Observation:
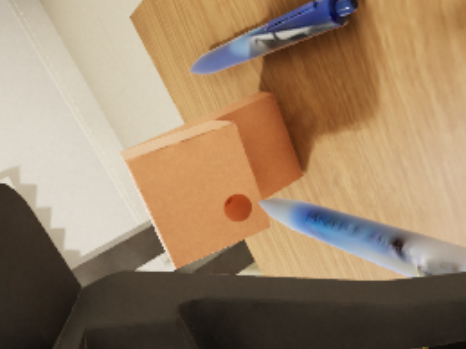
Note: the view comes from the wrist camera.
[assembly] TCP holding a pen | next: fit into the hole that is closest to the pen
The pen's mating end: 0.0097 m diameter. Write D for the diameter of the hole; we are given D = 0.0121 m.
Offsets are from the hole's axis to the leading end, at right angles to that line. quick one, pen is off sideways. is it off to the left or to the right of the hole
to the right
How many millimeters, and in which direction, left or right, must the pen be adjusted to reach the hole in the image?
1.3 mm, left
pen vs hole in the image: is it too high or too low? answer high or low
high
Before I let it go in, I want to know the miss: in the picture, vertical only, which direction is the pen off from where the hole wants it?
Up
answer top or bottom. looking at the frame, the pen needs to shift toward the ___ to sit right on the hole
bottom
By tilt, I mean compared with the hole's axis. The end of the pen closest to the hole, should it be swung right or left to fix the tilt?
It should be swung right.
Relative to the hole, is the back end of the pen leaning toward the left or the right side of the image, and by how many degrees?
Toward the right side, 5 degrees
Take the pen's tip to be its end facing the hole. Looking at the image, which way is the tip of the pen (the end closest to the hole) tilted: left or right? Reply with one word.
left
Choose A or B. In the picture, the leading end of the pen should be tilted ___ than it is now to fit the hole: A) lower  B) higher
B
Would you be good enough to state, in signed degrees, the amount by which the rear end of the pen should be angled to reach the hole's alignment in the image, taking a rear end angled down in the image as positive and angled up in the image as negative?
+2°
